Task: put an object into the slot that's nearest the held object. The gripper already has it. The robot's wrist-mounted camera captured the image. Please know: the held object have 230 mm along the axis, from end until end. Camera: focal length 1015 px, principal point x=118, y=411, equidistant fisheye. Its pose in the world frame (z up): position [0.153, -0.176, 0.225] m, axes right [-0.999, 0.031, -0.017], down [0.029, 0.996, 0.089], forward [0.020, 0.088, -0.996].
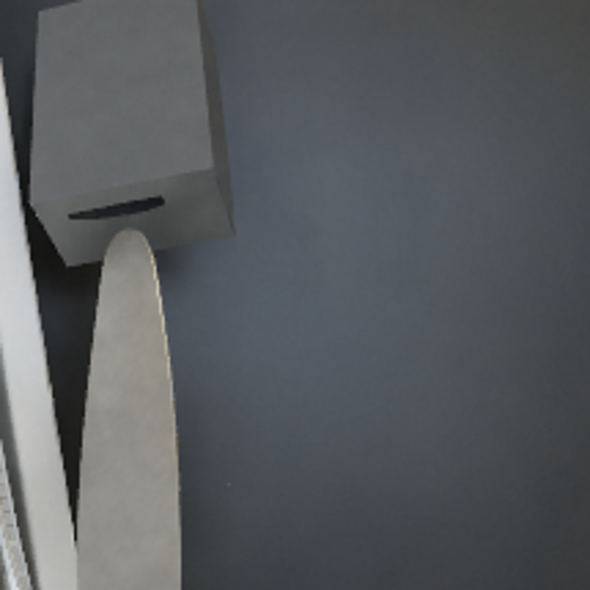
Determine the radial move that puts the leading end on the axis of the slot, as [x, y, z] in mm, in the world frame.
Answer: [1.9, -1.5, 2.3]
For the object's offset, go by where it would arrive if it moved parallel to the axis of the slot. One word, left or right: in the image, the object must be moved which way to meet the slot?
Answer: left
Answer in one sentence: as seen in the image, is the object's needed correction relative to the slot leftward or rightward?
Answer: Its needed correction is leftward.
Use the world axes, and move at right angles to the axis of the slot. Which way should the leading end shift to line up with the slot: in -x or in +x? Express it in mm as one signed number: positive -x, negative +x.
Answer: -1.9
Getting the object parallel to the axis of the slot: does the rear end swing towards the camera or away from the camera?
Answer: Towards
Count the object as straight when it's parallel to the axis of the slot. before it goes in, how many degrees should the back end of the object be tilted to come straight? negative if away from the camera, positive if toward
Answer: +9°
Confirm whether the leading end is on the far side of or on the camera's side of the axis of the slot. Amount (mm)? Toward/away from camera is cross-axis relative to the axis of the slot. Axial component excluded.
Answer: 2.7 mm to the far side
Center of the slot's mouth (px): x=116, y=210
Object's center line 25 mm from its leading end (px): x=130, y=353
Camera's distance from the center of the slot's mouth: 18.9 cm
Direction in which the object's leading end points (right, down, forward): [-0.01, -0.95, 0.32]
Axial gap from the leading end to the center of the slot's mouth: 2.3 mm
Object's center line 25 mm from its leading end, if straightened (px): x=130, y=344
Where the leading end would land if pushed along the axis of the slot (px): x=127, y=219
